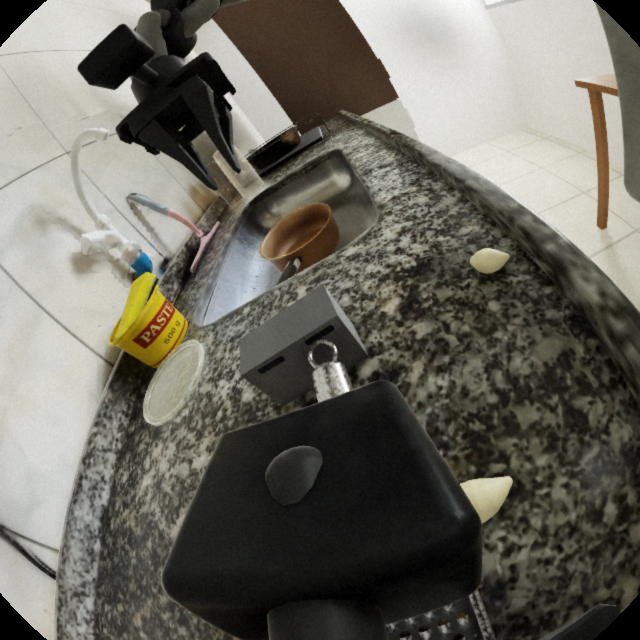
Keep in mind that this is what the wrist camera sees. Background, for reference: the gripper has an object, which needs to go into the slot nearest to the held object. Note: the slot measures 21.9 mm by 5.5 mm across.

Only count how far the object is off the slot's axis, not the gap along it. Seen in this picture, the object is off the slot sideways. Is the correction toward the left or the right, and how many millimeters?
Toward the right, 1.9 mm
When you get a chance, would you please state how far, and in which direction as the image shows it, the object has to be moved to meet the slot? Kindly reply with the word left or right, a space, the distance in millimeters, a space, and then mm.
right 1.9 mm
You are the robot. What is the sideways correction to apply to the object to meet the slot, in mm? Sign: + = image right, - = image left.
+1.9 mm
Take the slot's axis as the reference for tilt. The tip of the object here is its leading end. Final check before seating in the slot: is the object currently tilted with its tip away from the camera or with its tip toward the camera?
It is tilted with its tip 6° toward the camera.
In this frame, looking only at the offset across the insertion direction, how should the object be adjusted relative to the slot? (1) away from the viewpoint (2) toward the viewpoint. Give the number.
2
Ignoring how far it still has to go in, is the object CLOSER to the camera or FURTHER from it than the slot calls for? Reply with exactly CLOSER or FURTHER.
FURTHER
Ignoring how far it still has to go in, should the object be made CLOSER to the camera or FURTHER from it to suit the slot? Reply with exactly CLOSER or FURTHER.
CLOSER
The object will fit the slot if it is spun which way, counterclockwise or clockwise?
counterclockwise
